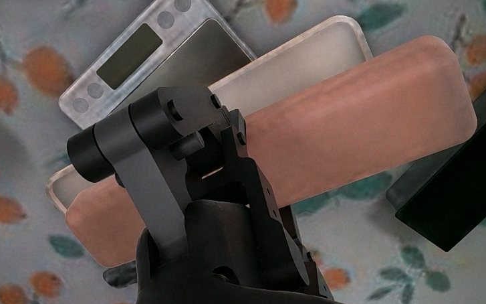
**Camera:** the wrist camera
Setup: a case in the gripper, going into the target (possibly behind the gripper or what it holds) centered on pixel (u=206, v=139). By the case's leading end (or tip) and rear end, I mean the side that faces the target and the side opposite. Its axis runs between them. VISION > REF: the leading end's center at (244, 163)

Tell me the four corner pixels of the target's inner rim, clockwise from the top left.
(42, 187), (349, 14), (380, 88), (88, 242)

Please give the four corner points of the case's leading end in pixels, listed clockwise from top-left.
(69, 196), (441, 26), (472, 120), (115, 253)

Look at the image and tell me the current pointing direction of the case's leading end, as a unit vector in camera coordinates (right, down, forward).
[0.15, -0.48, 0.86]

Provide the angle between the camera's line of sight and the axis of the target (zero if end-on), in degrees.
20°

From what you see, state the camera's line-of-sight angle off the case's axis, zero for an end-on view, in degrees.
30°

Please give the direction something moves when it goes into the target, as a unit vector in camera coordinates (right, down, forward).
[-0.04, -0.39, 0.92]

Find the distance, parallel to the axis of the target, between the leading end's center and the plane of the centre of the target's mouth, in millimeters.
39.7 mm

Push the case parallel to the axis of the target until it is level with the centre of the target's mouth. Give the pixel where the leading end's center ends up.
(239, 136)

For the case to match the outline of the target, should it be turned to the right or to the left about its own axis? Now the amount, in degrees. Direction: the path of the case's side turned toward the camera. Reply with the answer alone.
0°

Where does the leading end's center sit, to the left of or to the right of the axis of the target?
right

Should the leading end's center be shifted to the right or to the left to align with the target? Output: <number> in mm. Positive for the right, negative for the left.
-19.7

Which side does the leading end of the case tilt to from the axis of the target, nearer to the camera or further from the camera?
nearer

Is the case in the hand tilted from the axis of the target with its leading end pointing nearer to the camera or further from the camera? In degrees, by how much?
nearer, 5°

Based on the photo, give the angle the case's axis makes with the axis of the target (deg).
13°
